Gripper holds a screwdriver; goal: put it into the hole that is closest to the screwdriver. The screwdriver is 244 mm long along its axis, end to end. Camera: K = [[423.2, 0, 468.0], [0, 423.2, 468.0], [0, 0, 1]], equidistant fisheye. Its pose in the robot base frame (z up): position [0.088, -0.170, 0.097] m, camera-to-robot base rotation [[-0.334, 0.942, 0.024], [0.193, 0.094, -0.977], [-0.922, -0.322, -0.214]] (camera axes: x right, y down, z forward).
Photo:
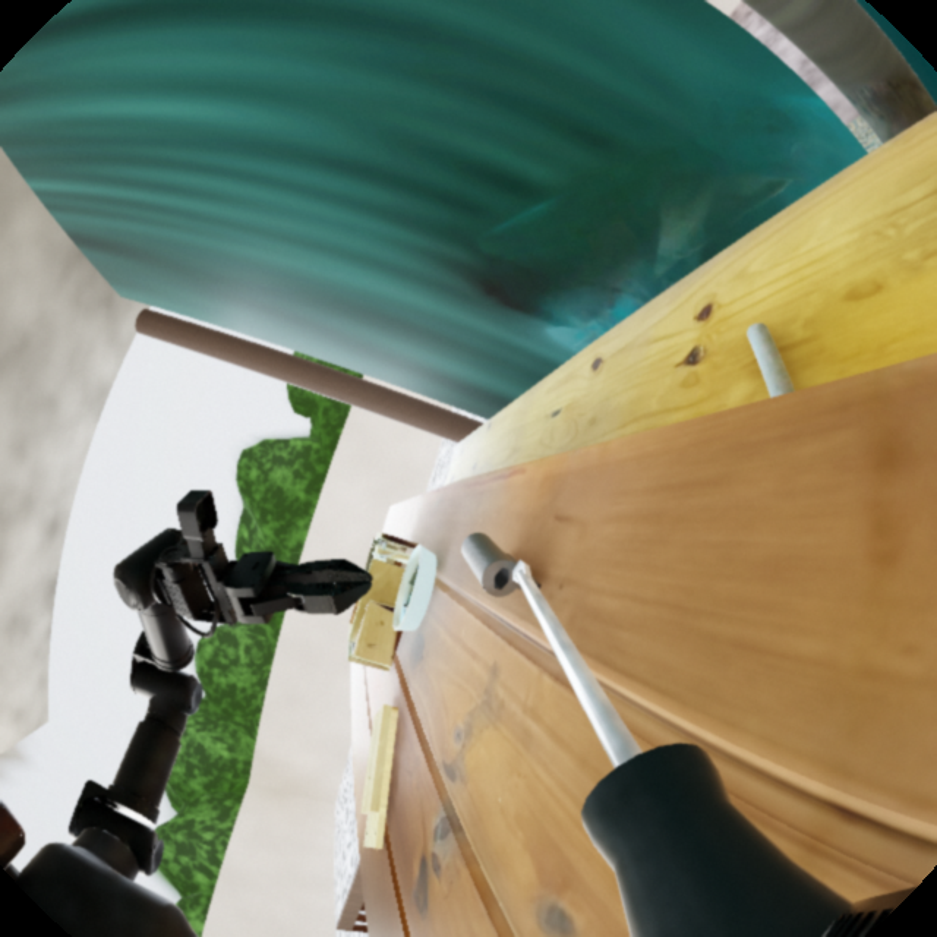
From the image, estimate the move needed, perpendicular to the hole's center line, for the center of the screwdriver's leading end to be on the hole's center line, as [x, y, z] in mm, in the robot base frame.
[8.3, 0.0, 5.1]

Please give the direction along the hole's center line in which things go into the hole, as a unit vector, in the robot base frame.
[0.00, -1.00, 0.00]

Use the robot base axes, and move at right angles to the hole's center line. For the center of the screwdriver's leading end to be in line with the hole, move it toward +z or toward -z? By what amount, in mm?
+z, 5 mm

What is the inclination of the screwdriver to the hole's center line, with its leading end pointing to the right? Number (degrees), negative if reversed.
9

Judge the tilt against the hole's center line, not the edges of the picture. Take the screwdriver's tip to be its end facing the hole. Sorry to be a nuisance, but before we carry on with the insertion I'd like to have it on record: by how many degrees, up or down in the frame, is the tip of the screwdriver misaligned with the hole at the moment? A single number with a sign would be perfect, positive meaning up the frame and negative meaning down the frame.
-3°

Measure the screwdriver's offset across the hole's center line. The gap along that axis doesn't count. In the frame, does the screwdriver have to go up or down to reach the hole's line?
It has to go down in the frame.

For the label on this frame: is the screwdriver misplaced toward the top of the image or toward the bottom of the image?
Top
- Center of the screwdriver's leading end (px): [517, 566]
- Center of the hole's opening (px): [501, 578]
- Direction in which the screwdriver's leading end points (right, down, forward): [-0.04, -0.04, 1.00]
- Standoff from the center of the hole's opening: 0 mm
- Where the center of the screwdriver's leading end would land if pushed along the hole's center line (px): [516, 565]
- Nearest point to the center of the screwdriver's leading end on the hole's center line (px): [501, 579]
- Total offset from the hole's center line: 10 mm
